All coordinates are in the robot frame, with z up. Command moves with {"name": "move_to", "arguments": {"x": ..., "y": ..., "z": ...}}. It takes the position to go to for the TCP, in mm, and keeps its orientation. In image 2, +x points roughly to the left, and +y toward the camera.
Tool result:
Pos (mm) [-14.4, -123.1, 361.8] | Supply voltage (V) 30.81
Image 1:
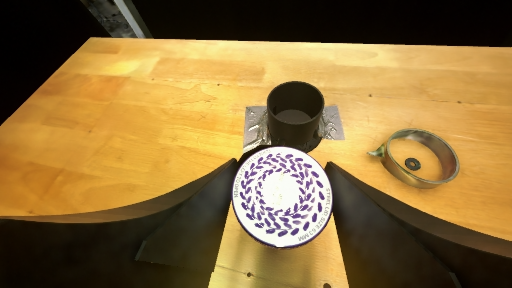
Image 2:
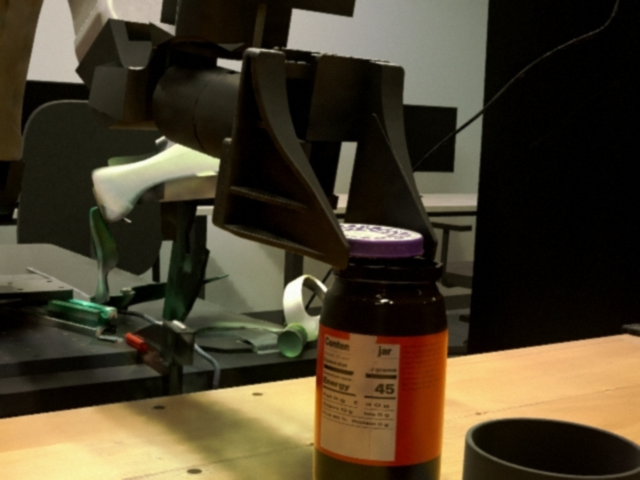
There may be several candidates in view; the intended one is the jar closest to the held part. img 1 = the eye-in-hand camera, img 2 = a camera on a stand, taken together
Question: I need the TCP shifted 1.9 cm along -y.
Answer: {"name": "move_to", "arguments": {"x": -14.4, "y": -142.1, "z": 361.8}}
